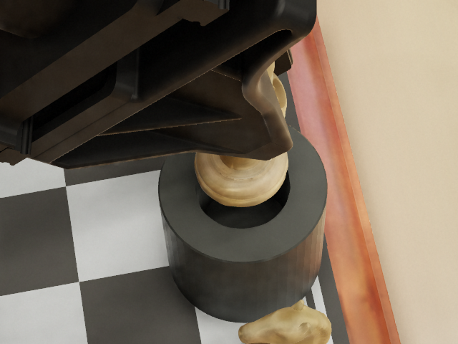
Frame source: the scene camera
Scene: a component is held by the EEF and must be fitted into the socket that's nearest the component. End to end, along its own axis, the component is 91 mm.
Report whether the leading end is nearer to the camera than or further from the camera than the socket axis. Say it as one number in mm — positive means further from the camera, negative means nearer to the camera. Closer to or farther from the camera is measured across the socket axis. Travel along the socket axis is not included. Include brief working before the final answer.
Leading end at [241, 165], socket at [242, 185]
Gap along the axis ≈ 11.4 mm
Pushed straight in, it lands at [241, 181]
Its miss has a component of 4.3 px further from the camera
Scale that way ≈ 2.69 px/mm
Offset = 4.3 / 2.69 = 1.6 mm
So: 1.6

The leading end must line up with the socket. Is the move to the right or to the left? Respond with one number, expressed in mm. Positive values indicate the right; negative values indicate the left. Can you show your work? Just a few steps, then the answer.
Leading end at [241, 165], socket at [242, 185]
Gap along the axis ≈ 11.4 mm
Pushed straight in, it lands at [241, 181]
Its miss has a component of 0.9 px to the left
Scale that way ≈ 3.02 px/mm
Offset = 0.9 / 3.02 = 0.3 mm
So: 0.3

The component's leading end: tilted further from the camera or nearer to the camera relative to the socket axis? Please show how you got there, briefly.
If it were straight, the component would be seen about 28° from end-on
It's seen about 23° from end-on
Its top leans 28 - 23 = 5° nearer to the camera, so its leading end points further from the camera
So: Further
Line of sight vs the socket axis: 27°
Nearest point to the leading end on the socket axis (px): [242, 169]
